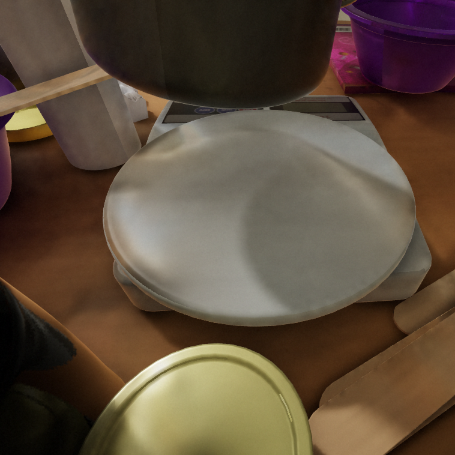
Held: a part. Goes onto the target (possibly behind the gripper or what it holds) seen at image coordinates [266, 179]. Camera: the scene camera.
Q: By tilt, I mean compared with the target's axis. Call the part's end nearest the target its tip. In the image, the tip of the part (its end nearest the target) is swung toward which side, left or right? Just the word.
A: left

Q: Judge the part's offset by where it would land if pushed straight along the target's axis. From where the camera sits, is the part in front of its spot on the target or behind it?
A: behind

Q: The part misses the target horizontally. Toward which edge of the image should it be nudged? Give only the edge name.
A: right
